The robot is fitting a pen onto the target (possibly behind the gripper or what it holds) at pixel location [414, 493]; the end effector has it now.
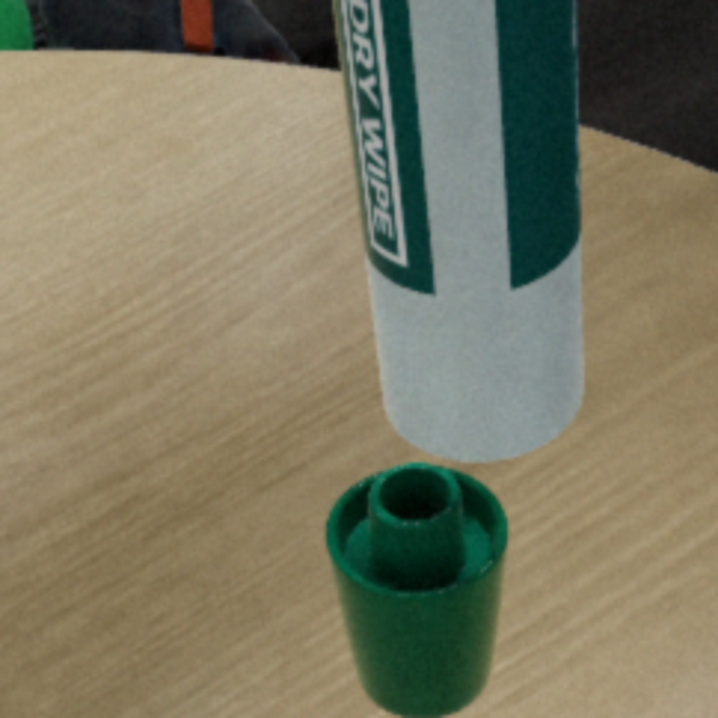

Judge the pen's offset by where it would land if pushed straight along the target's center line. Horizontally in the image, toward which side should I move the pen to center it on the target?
The left.

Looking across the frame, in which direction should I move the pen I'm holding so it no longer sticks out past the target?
To the left.

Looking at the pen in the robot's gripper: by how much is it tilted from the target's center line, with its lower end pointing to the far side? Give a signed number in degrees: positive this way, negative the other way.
-2

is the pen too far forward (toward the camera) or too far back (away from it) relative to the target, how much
too far forward, 2 mm

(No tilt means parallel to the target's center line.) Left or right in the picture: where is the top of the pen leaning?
Left

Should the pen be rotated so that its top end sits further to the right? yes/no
yes
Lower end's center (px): (483,396)
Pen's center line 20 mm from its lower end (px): (469,205)
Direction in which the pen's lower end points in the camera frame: [0.09, 0.60, 0.79]
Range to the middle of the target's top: 15.6 cm
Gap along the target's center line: 14 mm
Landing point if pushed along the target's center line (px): (484,506)
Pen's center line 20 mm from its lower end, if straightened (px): (482,209)
